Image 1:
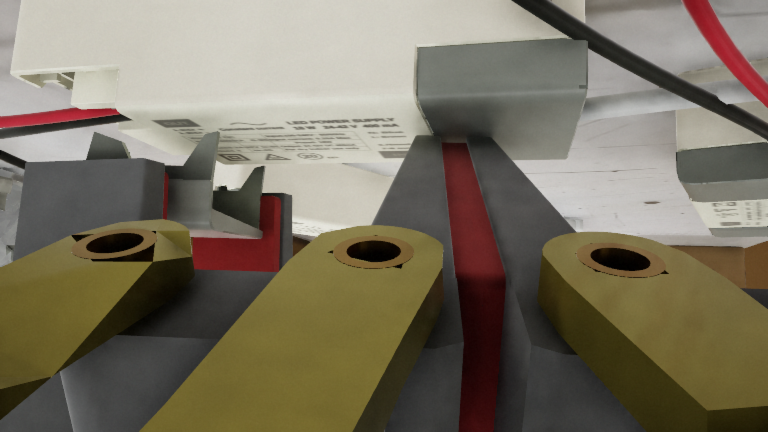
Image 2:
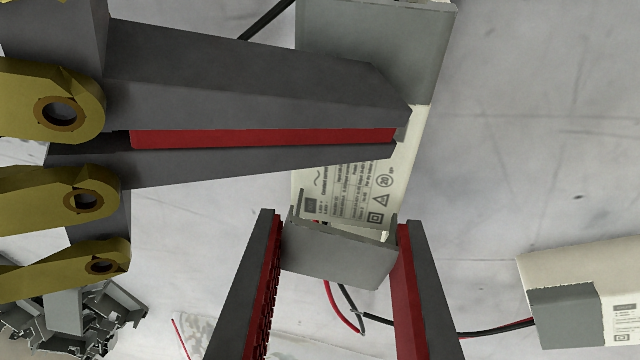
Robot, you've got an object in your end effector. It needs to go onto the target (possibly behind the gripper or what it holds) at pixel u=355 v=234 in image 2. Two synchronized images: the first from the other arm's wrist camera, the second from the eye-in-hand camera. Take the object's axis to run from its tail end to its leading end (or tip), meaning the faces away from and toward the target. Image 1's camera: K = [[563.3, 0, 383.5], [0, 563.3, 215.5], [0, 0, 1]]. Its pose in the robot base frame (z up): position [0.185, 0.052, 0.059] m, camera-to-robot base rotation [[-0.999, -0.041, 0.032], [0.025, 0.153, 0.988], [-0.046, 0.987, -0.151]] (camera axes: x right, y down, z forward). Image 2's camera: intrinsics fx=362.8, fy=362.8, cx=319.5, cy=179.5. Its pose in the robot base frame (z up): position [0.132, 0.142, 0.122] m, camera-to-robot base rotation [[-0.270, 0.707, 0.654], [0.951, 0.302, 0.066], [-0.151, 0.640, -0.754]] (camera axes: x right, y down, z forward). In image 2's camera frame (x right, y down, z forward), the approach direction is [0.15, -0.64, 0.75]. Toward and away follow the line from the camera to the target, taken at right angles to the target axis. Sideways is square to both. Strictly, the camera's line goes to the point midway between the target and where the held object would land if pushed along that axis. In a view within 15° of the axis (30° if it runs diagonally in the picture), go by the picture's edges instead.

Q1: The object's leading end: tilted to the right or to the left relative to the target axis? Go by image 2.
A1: Left
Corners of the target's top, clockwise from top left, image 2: (331, 219), (384, 227), (378, 248), (329, 240)
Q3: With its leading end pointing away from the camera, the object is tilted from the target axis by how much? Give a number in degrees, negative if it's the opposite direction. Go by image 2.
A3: 0
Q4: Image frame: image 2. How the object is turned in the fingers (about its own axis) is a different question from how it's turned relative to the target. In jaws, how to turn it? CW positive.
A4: -13°
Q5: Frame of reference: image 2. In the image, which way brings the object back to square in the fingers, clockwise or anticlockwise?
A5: anticlockwise
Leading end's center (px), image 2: (339, 220)
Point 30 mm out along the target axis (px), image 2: (348, 302)
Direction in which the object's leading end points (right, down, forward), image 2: [0.08, -0.65, 0.76]
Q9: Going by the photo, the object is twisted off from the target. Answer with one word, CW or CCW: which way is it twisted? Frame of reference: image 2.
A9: CW
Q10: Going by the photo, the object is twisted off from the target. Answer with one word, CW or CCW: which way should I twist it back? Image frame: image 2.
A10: CCW
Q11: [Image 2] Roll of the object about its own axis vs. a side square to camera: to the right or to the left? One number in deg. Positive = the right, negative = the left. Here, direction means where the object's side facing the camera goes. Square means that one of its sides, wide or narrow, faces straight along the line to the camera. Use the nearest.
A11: 16
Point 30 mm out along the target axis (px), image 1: (157, 279)
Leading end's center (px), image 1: (192, 150)
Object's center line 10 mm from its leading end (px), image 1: (189, 198)
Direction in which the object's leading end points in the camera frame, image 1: [0.03, -1.00, 0.08]
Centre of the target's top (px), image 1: (171, 143)
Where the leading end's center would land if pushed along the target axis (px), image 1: (194, 132)
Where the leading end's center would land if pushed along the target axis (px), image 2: (340, 213)
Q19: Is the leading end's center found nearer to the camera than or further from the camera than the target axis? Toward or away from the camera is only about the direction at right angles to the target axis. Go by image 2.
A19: Nearer
